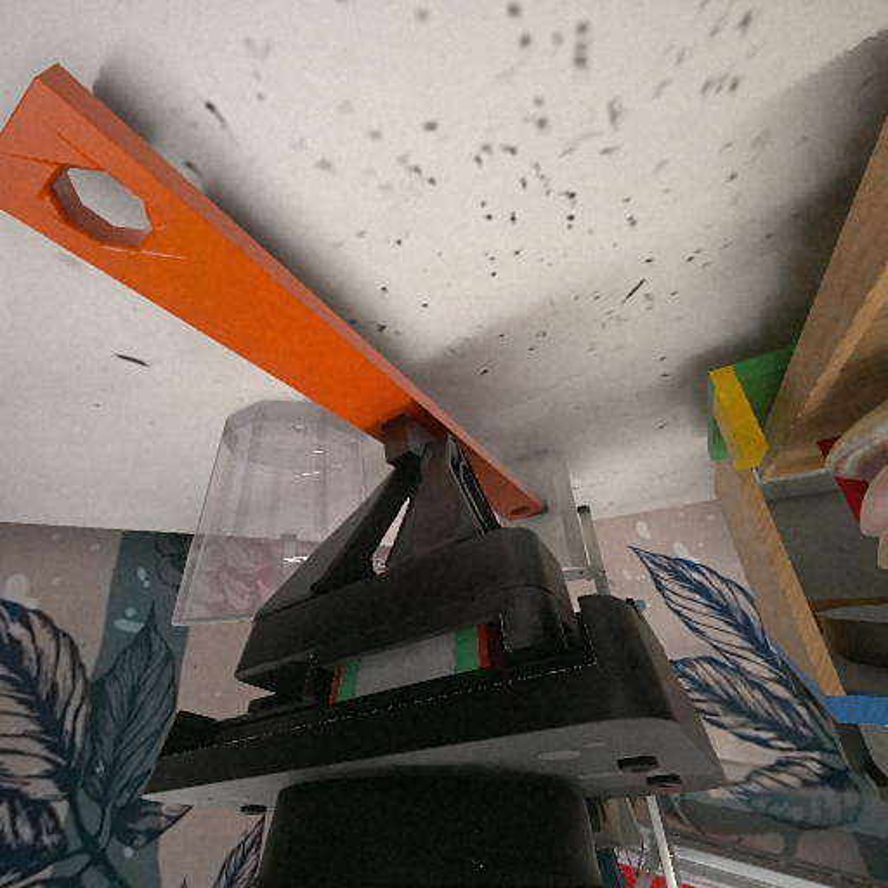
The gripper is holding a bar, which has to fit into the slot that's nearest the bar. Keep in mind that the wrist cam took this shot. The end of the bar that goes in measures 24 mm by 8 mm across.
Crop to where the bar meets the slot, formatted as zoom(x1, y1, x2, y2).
zoom(410, 420, 590, 600)
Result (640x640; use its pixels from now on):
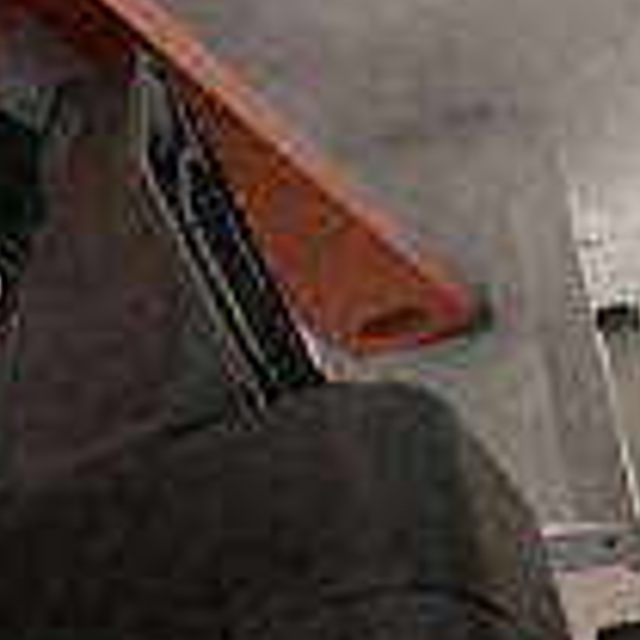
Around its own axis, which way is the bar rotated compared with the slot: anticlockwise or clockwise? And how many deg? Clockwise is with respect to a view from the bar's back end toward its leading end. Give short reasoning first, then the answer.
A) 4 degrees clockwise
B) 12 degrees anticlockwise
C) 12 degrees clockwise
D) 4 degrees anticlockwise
Across its leading end, its midline runs from (352, 344) to (468, 297)
Matched to the slot, that would run from (349, 331) to (472, 310)
So it's rolled about 12° anticlockwise
=> B
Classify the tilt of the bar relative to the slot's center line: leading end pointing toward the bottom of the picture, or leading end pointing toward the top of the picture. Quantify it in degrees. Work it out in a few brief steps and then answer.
Leading end at (409, 321)
50 mm back along its center line: (305, 243)
If it were straight, that would be at (264, 285)
The difference has a component of 50.4 px toward the top of the picture
At about 6.32 px/mm, that's 50.4 / 6.32 = 8.0 mm
Its back end leans asin(8.0 / 50) = 9° that way, so its leading end points toward the bottom of the picture
=> down, 9 degrees
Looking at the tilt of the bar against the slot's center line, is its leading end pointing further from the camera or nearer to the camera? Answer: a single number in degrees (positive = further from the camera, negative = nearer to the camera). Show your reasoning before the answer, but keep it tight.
If it were straight, the bar would be seen about 28° from end-on
It's seen about 23° from end-on
Its back end leans 28 - 23 = 5° nearer to the camera, so its leading end points further from the camera
=> 5
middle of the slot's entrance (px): (430, 319)
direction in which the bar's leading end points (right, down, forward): [0.50, 0.39, 0.77]
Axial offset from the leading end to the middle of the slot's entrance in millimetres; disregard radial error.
Hard to tell at this size: roughly 0 to 25 mm. A closer look would help.
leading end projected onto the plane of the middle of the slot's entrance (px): (433, 327)
